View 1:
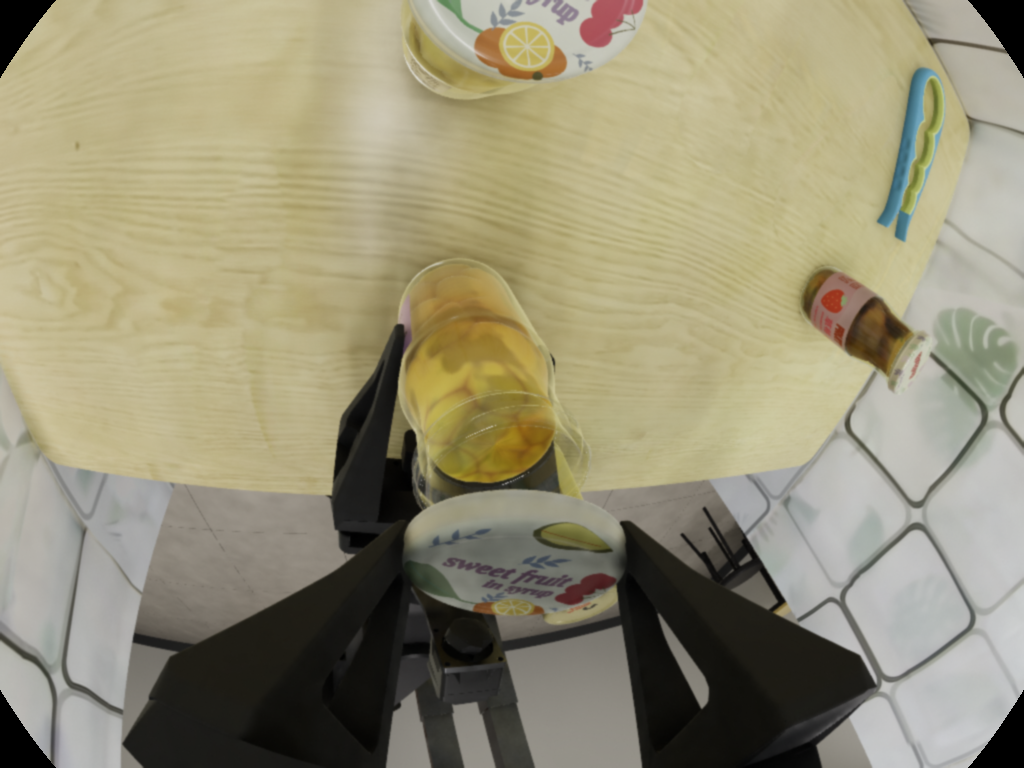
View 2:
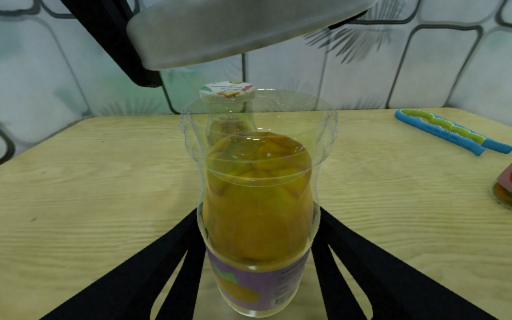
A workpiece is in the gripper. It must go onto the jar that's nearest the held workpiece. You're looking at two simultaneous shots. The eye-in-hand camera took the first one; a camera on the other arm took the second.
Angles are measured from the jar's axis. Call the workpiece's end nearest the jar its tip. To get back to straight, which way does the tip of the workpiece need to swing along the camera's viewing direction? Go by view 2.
Toward the camera
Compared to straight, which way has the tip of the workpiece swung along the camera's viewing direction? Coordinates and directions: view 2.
Away from the camera
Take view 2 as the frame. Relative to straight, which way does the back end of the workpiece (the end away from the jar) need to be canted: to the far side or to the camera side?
Far side
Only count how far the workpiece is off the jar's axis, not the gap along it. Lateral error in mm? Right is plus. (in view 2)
-2.4 mm
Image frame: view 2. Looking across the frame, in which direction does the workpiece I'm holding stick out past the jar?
To the left.
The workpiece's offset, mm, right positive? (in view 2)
-2.4 mm
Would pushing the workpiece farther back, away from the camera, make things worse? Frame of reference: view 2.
No
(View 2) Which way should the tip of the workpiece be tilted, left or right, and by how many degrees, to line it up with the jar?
Left, 13.3 degrees
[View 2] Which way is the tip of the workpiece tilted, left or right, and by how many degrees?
Right, 13.3 degrees
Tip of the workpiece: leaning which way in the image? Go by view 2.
Right
